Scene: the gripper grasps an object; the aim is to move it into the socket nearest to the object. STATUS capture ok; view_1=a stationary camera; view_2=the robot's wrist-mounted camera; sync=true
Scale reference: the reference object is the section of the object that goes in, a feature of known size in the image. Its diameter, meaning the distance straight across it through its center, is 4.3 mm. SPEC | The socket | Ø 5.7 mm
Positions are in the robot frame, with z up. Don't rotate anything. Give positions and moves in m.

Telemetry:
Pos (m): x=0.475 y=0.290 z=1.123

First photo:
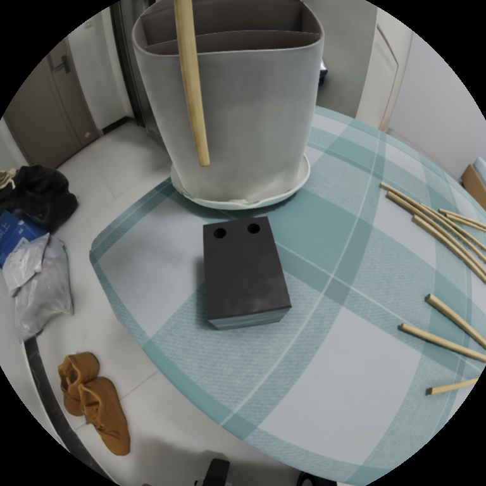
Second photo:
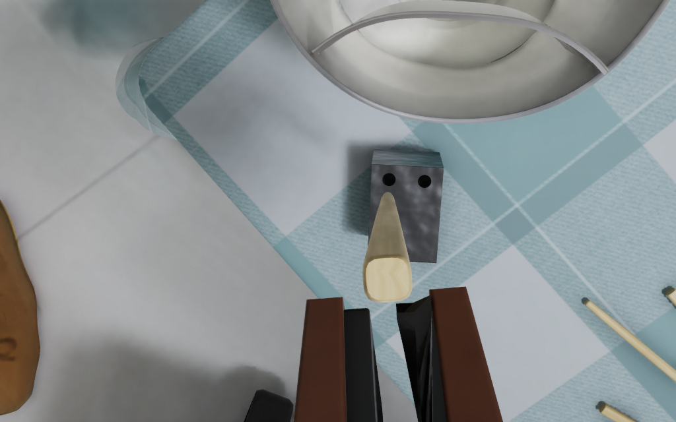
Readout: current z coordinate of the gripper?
1.123
